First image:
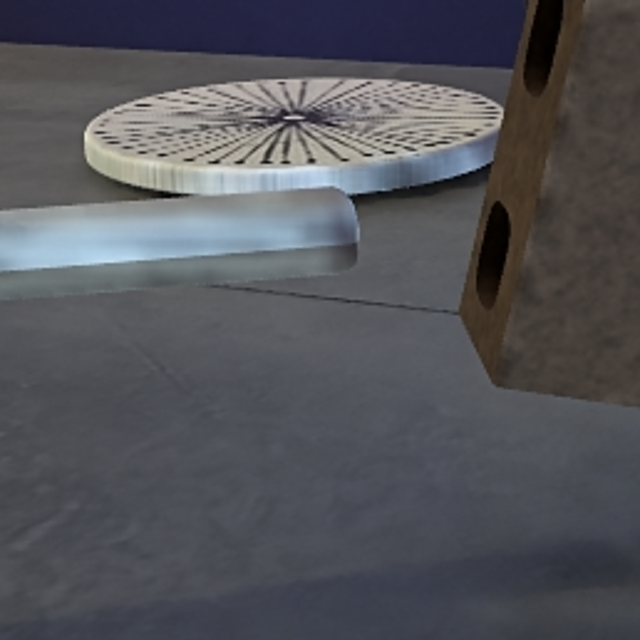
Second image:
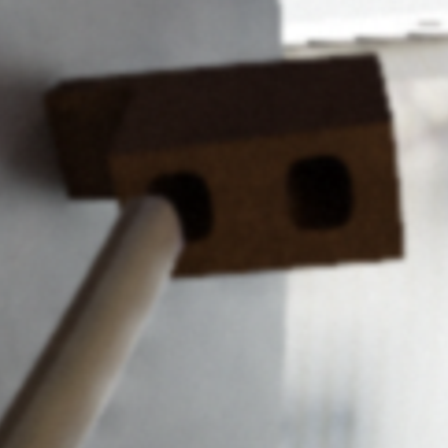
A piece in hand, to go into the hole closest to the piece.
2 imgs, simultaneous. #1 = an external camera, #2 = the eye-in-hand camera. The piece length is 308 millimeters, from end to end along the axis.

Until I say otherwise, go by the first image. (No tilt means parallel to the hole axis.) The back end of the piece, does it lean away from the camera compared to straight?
No

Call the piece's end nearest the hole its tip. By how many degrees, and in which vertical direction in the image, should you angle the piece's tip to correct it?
14° down

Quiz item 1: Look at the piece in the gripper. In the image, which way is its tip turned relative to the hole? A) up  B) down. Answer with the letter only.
A

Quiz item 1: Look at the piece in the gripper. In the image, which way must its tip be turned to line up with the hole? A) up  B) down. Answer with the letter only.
B

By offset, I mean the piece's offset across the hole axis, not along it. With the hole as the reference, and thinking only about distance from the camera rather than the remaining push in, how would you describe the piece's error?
Further from the camera than the target

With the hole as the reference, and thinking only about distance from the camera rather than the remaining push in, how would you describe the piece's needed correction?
Closer to the camera
